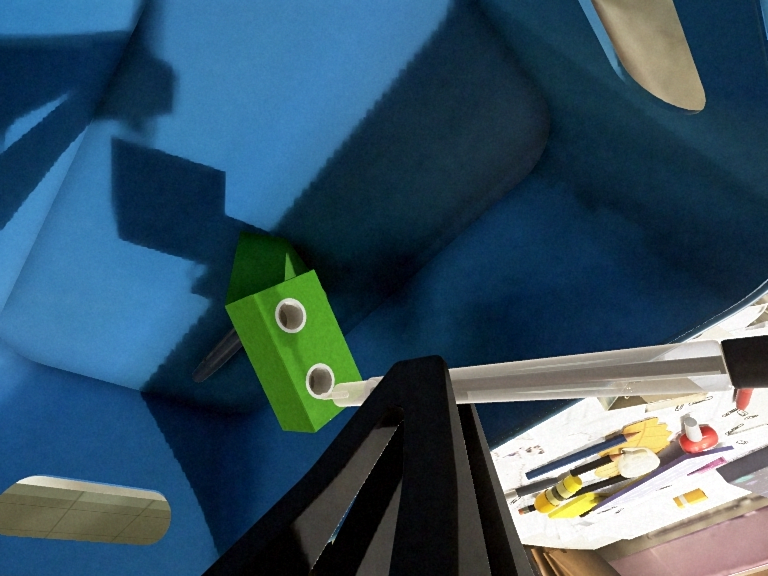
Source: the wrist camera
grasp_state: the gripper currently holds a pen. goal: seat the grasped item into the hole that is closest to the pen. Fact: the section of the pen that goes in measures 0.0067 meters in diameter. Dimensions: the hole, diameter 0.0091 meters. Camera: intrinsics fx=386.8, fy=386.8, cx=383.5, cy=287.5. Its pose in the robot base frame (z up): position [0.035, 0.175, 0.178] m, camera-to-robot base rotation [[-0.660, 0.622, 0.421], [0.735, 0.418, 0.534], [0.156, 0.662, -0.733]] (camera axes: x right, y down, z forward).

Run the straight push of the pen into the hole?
Not yet. Tilt the pen's rear end 4.4 degrees towards the camera, pivoting on its leading end. Move the pen 5 mm up in the image and 2 mm away from the camera. Then slide it straight in.
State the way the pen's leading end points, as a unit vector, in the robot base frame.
[0.90, -0.12, -0.42]
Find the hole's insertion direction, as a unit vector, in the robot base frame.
[0.88, -0.06, -0.47]
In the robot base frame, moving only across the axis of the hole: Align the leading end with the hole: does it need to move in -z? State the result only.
Yes
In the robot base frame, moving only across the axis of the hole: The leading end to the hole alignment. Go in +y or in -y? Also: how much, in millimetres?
0 mm
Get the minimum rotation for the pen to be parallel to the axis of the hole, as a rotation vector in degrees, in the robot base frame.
[2, 3, 3]
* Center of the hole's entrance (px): (320, 380)
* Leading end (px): (321, 396)
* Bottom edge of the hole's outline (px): (320, 395)
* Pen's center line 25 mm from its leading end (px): (380, 391)
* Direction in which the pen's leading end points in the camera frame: [-0.75, 0.23, 0.62]
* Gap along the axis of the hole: 3 mm
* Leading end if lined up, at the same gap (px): (325, 380)
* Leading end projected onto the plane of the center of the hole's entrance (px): (316, 396)
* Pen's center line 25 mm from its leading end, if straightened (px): (375, 394)
